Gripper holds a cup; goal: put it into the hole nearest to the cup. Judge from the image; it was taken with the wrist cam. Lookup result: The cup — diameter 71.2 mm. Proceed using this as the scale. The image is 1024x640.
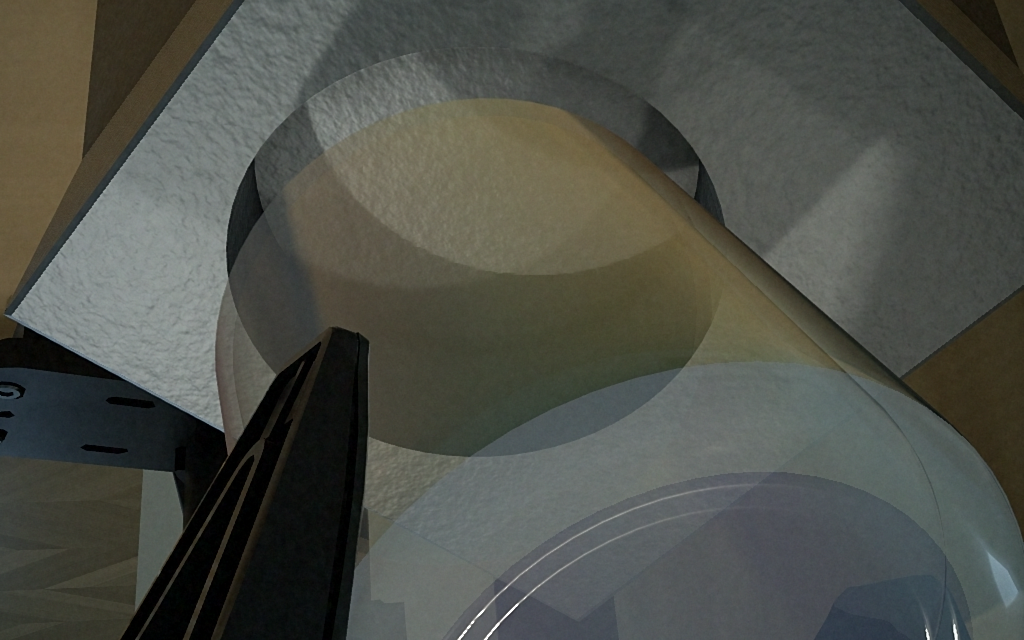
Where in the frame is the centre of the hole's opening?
(478, 277)

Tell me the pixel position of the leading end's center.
(475, 349)

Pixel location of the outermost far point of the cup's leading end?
(489, 560)

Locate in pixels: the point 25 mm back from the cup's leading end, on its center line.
(521, 431)

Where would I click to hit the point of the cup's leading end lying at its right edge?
(710, 326)

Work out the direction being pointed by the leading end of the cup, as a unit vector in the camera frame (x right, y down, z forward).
[-0.25, -0.38, 0.89]

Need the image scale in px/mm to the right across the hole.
6.5

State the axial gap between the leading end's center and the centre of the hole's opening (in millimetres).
18.4 mm

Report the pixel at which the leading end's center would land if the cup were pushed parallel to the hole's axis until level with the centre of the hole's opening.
(475, 273)

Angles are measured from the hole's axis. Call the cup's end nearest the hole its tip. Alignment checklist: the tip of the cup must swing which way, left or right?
right

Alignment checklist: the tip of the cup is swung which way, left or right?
left

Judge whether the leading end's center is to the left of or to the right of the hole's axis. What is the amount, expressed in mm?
Left, 0.4 mm

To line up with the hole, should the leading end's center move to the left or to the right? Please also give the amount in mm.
Right, 0.4 mm

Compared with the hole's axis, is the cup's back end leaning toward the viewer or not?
Yes

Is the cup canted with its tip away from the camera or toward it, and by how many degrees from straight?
Tip away from the camera, 15°

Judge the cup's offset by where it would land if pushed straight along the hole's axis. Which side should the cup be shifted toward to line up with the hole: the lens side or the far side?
the far side

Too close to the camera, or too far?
Too close.

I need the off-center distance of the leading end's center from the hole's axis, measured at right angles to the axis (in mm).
0.9 mm
